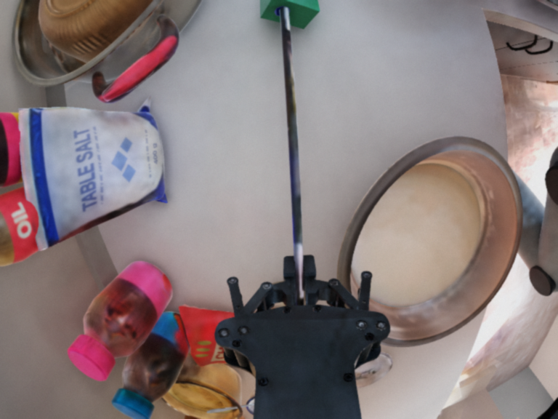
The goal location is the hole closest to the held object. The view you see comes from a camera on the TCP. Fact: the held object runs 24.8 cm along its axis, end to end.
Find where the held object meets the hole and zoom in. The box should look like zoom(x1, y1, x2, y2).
zoom(240, 0, 340, 100)
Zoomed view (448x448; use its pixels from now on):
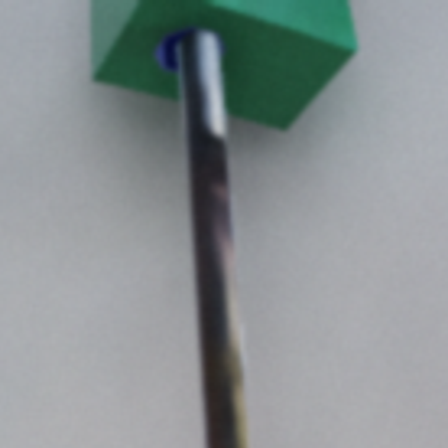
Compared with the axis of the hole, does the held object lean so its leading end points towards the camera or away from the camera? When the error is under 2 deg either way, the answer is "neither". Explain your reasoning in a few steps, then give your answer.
Leading end at (197, 41)
50 mm back along its center line: (212, 229)
If it were straight, that would be at (215, 226)
The difference has a component of 3.0 px away from the camera
At about 3.26 px/mm, that's 3.0 / 3.26 = 0.9 mm
Its back end leans asin(0.9 / 50) = 1° that way, so its leading end points towards the camera
Final answer: neither
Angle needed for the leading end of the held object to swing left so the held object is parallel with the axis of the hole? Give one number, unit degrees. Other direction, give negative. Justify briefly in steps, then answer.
Leading end at (197, 41)
50 mm back along its center line: (212, 229)
If it were straight, that would be at (215, 226)
The difference has a component of 3.3 px left
At about 5.71 px/mm, that's 3.3 / 5.71 = 0.6 mm
Its back end leans asin(0.6 / 50) = 1° that way, so its leading end points right
Final answer: +1
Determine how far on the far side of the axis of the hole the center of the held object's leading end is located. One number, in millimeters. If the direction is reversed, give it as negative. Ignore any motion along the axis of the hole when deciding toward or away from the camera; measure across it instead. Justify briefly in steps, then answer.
Leading end at (197, 41), hole at (189, 51)
Gap along the axis ≈ 1.2 mm
Pushed straight in, it lands at (197, 38)
Its miss has a component of 12.7 px towards the camera
Scale that way ≈ 3.35 px/mm
Offset = 12.7 / 3.35 = 3.8 mm
Final answer: -3.8
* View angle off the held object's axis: 44 deg
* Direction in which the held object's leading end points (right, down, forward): [-0.04, -1.00, 0.00]
